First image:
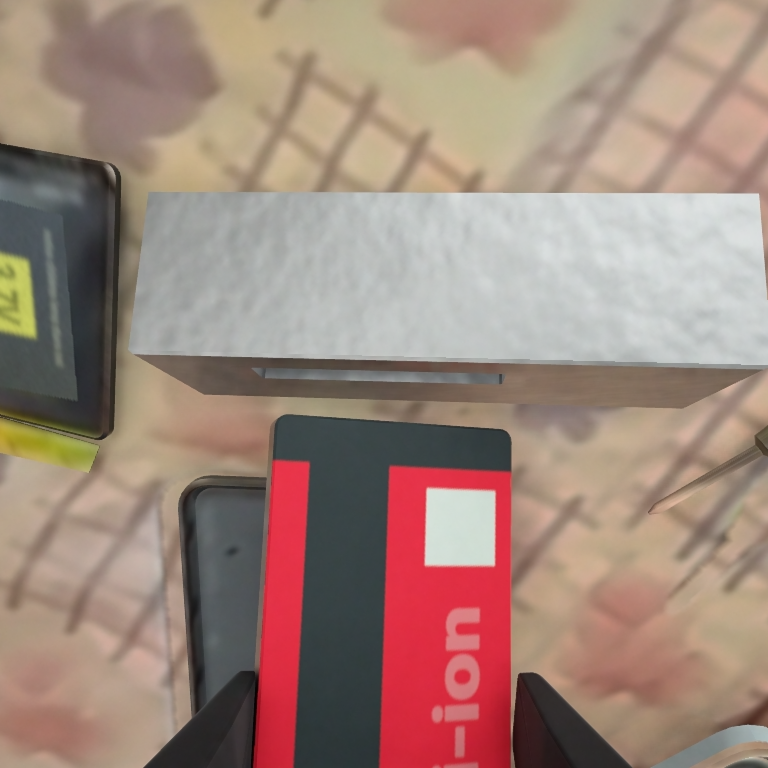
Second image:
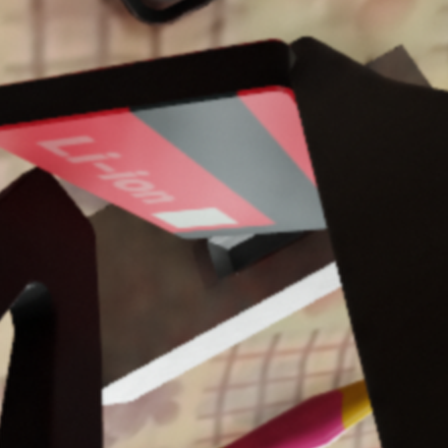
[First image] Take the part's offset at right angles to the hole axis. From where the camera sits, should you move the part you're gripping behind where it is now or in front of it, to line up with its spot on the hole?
Behind

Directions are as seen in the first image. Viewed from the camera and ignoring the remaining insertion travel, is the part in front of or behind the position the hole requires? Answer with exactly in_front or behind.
in_front

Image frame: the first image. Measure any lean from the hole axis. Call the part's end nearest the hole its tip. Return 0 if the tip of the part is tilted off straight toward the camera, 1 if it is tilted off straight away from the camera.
0

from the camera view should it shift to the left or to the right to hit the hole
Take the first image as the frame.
to the left
